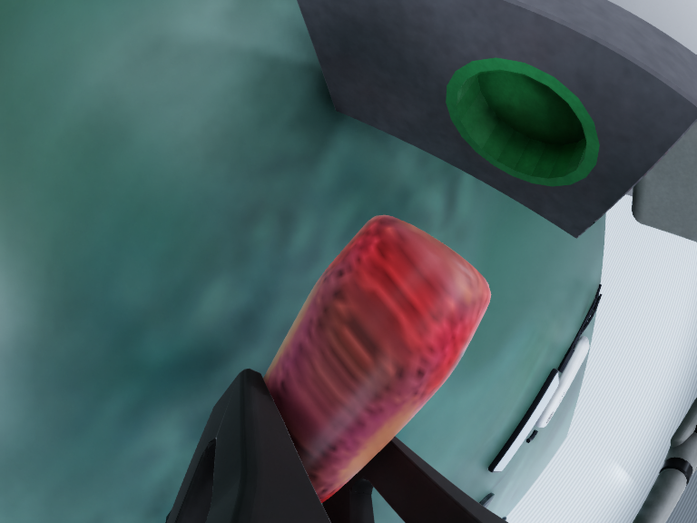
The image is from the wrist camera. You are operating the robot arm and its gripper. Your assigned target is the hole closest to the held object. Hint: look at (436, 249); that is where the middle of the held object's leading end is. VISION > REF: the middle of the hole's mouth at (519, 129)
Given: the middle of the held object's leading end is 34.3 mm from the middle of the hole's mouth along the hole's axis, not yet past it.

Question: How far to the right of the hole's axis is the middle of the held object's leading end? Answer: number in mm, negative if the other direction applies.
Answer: -2
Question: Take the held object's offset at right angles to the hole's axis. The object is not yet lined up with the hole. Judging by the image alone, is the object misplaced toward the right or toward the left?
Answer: Toward the left
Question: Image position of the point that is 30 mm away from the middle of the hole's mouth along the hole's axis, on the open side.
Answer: (456, 236)
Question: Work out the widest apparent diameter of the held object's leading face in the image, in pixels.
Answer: 139 px
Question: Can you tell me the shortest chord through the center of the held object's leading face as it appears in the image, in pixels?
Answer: 21 px
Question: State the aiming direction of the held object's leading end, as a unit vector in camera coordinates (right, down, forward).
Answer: [0.56, -0.83, -0.02]
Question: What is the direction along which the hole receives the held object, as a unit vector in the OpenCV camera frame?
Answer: [0.57, -0.81, 0.13]
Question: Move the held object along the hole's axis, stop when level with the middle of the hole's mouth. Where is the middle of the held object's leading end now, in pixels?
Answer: (511, 124)
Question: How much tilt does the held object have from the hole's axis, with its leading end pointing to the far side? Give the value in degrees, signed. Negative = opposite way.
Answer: -8
